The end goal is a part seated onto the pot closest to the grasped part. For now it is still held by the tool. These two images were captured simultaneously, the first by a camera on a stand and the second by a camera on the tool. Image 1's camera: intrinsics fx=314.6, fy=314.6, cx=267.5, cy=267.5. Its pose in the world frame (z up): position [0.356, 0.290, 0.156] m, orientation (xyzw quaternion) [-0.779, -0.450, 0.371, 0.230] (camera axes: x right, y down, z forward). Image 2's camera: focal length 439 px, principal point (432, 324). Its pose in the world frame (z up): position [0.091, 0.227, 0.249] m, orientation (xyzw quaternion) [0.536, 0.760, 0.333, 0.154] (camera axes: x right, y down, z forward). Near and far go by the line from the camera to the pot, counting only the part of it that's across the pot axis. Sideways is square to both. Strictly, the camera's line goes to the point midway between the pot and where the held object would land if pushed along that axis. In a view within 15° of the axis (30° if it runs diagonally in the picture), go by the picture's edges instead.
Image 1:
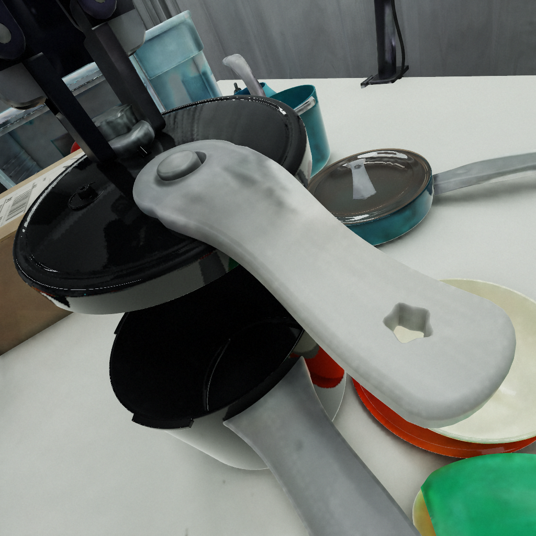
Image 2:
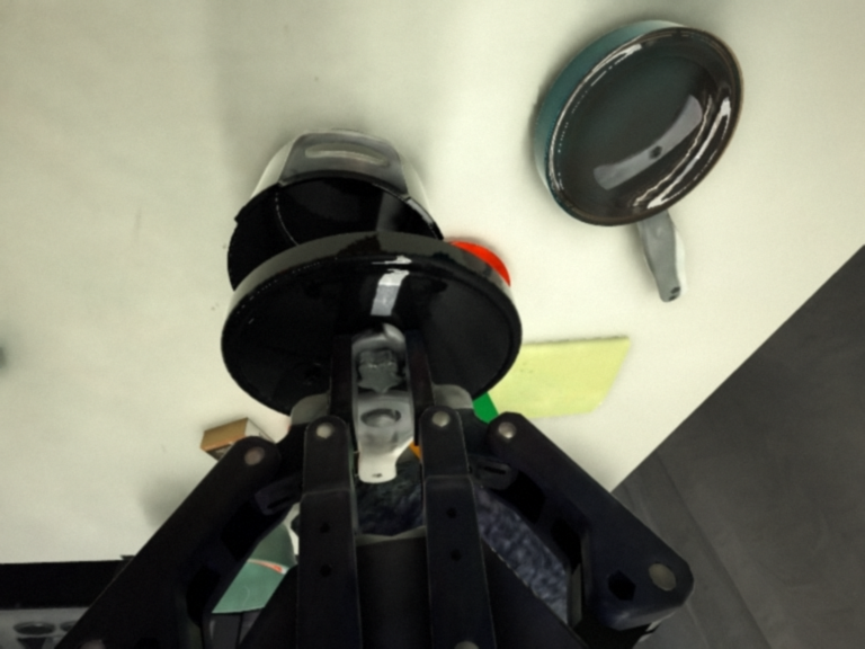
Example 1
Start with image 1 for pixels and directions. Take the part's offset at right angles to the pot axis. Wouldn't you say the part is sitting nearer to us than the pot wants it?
No
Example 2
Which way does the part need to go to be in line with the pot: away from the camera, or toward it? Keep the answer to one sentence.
It needs to go toward the camera.
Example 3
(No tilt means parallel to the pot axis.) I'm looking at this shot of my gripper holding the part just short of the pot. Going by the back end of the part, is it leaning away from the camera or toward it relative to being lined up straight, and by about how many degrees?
Toward the camera, 9.0°
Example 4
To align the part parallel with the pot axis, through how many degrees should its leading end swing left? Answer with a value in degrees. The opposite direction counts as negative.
-1.3
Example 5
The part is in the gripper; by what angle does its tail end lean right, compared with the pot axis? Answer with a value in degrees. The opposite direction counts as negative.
+1.3
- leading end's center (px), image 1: (170, 191)
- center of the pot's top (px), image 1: (207, 305)
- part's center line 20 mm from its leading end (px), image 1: (144, 150)
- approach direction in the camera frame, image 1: [0.37, 0.69, 0.62]
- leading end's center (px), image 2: (378, 341)
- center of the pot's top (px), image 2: (341, 279)
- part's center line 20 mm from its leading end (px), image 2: (379, 380)
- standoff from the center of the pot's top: 55 mm
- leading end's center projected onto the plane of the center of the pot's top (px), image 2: (374, 268)
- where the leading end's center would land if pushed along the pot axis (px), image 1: (227, 277)
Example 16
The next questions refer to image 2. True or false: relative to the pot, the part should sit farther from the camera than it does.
True
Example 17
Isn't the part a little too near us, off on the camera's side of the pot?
Yes
